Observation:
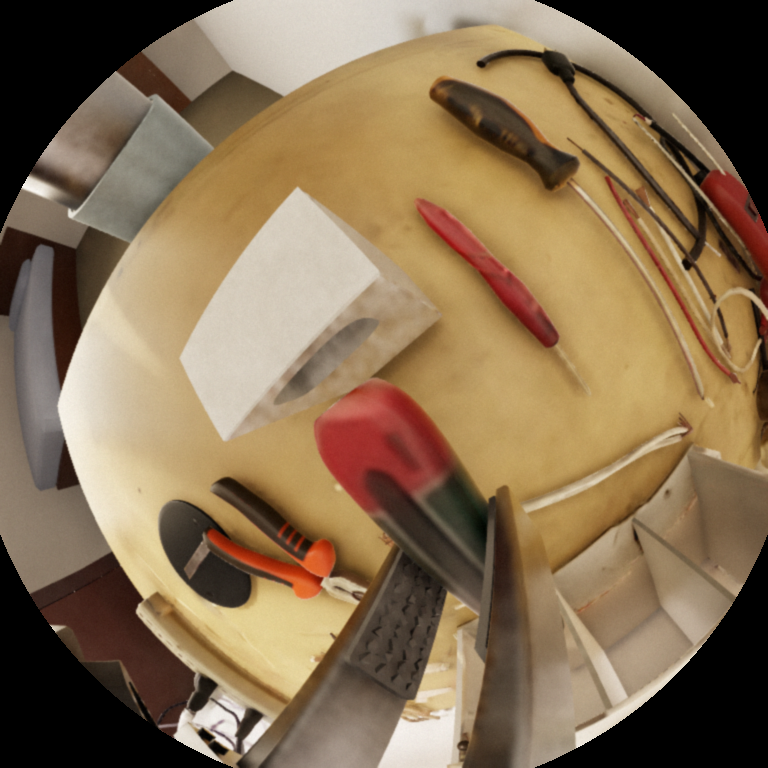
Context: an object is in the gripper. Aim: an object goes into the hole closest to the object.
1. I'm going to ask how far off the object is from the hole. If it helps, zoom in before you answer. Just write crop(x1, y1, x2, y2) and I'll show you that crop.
crop(100, 220, 570, 690)
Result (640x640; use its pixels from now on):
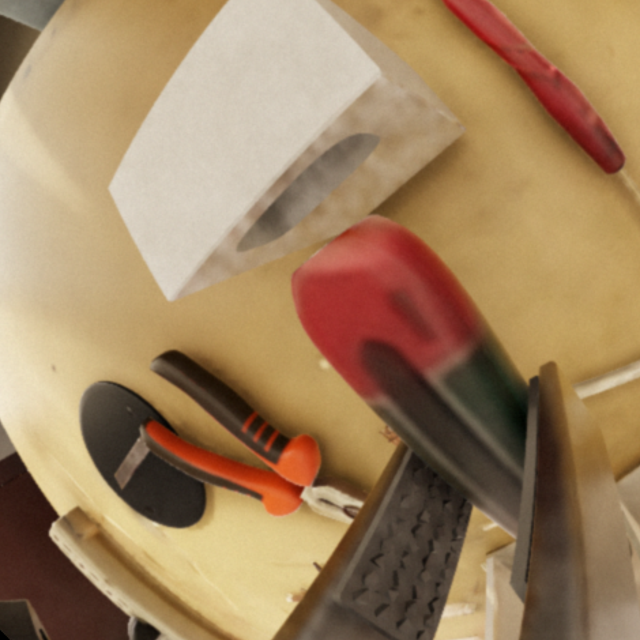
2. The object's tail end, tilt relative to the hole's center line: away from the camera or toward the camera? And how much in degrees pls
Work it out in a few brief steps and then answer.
If it were straight, the object would be seen about 82° from end-on
It's seen about 87° from end-on
Its tail end leans 87 - 82 = 5° away from the camera, so its leading end points toward the camera
Answer: Away, 5°
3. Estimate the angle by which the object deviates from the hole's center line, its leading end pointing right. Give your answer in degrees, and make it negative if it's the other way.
0
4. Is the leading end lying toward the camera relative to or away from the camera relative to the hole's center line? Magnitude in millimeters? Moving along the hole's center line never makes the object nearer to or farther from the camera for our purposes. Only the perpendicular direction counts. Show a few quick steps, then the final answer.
Leading end at [330, 243], hole at [306, 195]
Gap along the axis ≈ 9.5 mm
Pushed straight in, it lands at [301, 205]
Its miss has a component of 4.3 px away from the camera
Scale that way ≈ 1.33 px/mm
Offset = 4.3 / 1.33 = 3.2 mm
Answer: Away, 3.2 mm
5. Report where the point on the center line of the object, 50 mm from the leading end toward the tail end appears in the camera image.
[478, 425]
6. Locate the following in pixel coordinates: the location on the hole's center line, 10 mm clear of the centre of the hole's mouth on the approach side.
[338, 237]
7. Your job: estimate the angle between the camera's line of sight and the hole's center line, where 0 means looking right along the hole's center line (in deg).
75°
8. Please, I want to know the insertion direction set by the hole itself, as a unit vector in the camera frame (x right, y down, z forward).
[-0.61, -0.79, 0.09]
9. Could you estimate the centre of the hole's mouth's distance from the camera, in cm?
7.4 cm
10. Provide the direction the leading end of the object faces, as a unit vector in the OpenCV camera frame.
[-0.61, -0.79, 0.00]
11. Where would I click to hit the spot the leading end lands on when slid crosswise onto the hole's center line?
[336, 235]
